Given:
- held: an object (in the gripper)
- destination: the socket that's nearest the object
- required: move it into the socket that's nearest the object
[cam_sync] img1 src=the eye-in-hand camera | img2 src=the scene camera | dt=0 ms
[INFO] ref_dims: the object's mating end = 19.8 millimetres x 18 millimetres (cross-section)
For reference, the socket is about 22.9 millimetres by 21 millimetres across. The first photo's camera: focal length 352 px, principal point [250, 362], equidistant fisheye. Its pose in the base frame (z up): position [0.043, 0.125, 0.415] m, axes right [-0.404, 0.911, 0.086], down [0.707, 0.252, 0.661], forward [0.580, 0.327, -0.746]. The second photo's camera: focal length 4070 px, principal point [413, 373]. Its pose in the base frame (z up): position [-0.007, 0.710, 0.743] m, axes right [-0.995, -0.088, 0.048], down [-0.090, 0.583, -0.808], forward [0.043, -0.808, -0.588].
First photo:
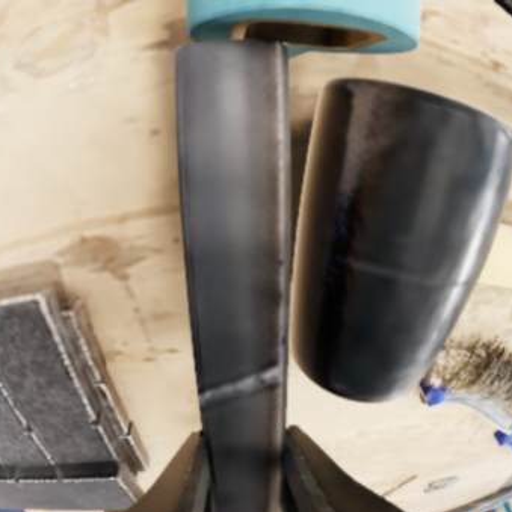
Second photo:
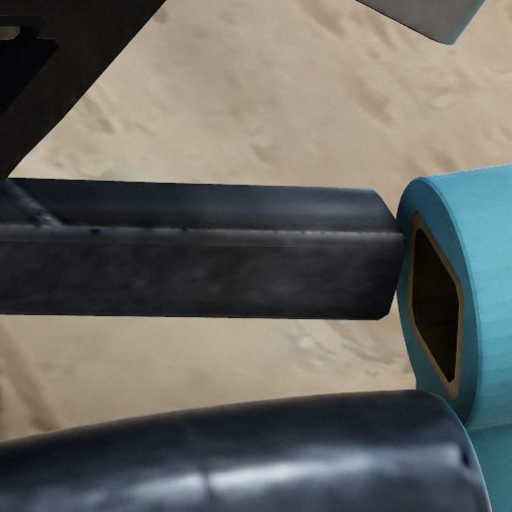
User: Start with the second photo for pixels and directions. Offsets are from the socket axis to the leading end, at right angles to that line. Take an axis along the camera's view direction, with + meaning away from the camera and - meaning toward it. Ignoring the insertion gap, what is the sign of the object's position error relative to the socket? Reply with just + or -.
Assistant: +
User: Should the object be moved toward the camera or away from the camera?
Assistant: toward the camera
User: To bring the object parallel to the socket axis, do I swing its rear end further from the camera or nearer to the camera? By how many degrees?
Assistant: Further, 7 deg
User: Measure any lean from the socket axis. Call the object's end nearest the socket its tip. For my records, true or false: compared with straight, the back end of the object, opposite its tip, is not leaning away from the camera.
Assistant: True
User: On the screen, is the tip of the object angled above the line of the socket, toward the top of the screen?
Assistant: No
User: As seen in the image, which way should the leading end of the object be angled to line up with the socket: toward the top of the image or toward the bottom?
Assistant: top
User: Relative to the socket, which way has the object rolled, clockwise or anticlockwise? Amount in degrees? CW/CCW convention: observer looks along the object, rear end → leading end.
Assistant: Anticlockwise, 1 deg
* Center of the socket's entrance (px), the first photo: [303, 35]
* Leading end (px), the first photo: [231, 53]
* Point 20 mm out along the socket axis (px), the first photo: [301, 125]
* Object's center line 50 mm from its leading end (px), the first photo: [239, 294]
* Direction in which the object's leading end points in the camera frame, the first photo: [-0.02, -0.86, -0.50]
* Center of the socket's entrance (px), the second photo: [434, 305]
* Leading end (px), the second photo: [382, 254]
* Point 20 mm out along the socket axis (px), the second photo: [325, 322]
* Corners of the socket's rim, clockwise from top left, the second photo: [416, 219], [460, 292], [453, 391], [410, 317]
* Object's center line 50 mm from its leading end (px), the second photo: [112, 249]
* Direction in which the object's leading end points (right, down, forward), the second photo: [0.91, 0.00, 0.40]
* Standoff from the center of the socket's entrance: 5 mm
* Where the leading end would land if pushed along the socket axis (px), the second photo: [408, 250]
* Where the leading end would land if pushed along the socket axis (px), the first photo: [230, 30]
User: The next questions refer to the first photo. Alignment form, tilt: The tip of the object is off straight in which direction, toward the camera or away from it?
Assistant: The tip is off straight by 11° away from the camera.
